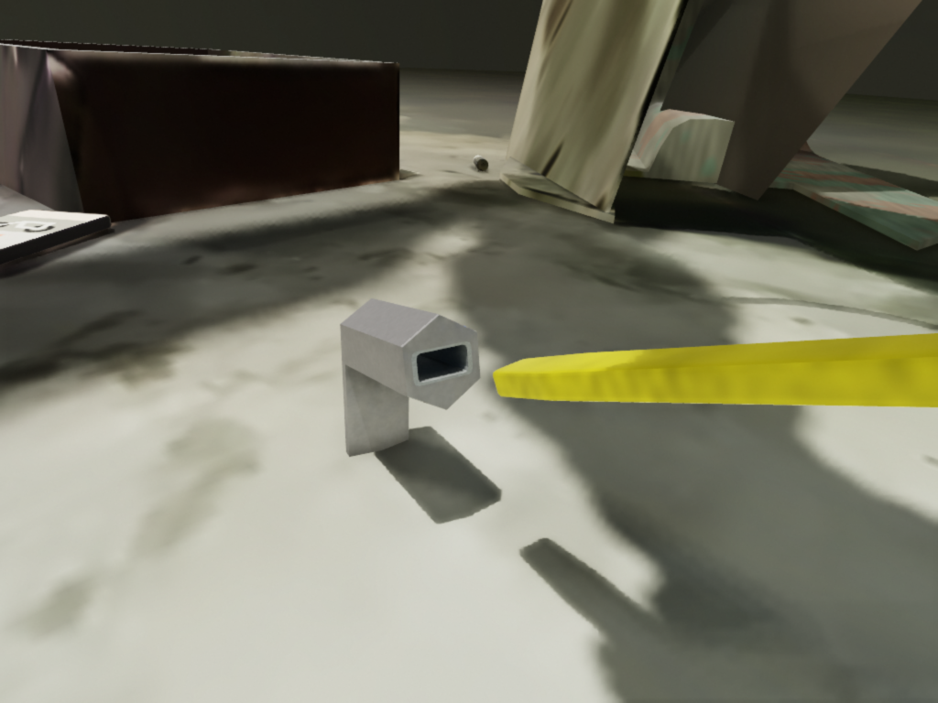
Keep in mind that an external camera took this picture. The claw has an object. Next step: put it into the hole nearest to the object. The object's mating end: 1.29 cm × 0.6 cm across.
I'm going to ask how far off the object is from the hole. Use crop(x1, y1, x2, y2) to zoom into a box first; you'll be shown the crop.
crop(370, 200, 660, 490)
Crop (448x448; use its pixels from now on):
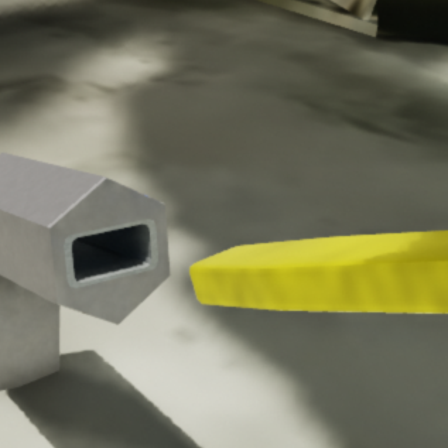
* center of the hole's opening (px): [112, 252]
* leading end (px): [216, 274]
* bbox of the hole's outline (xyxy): [70, 222, 152, 284]
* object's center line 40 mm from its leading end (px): [427, 270]
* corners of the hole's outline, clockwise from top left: [70, 239], [148, 222], [152, 265], [75, 284]
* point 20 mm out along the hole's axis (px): [181, 278]
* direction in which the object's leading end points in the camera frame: [-0.50, 0.05, 0.86]
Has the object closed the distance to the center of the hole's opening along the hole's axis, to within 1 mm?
no
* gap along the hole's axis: 21 mm
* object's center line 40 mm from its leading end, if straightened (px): [431, 349]
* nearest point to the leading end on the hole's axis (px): [185, 280]
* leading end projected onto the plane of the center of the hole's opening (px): [142, 248]
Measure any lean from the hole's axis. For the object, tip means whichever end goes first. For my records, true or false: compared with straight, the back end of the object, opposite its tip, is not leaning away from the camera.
True
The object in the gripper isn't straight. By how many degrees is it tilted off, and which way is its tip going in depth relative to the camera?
5°, tip away from the camera
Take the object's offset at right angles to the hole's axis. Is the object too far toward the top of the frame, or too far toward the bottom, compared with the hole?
Too far toward the top
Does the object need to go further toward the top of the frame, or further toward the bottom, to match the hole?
Further toward the bottom
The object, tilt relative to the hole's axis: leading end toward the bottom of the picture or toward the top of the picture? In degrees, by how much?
down, 11 degrees
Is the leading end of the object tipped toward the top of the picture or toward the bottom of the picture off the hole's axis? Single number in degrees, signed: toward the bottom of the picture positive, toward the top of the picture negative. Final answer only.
11
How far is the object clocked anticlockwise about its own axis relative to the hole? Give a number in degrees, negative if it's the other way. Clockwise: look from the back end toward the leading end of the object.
7
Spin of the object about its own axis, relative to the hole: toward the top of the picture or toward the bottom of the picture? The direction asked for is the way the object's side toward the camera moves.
down
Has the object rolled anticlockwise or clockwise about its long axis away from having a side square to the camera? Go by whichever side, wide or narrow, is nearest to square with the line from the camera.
anticlockwise
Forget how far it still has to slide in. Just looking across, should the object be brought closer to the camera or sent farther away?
closer
